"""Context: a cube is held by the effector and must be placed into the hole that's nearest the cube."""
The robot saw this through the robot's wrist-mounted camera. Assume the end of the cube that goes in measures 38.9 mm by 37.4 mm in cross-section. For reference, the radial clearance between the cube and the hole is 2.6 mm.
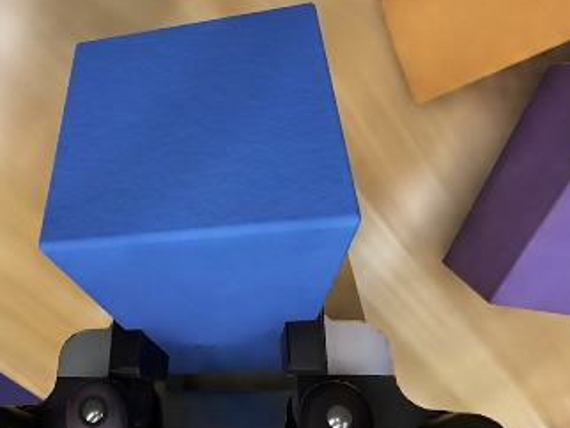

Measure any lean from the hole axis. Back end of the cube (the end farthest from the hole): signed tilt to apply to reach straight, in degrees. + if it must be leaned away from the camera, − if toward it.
15°
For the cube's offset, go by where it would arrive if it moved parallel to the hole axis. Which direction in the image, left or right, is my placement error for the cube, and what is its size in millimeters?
Left, 0.9 mm
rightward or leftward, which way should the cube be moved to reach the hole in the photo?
rightward
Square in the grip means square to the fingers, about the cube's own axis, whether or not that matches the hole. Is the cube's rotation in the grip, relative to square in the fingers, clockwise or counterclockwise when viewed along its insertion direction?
Counterclockwise
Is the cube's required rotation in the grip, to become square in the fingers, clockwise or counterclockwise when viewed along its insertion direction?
Clockwise
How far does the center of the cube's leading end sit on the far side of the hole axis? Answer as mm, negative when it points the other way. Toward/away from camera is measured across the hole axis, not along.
2.4
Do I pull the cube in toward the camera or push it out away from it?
Pull it in toward the camera, 2.4 mm.
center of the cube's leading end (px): (228, 315)
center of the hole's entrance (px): (233, 329)
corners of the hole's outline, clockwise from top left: (178, 284), (292, 277), (306, 390), (164, 391)
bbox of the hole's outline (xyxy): [164, 277, 306, 391]
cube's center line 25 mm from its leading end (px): (221, 281)
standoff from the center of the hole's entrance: 5.5 mm
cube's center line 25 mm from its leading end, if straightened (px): (219, 261)
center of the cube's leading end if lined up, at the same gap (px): (231, 320)
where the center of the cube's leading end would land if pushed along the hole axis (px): (229, 324)
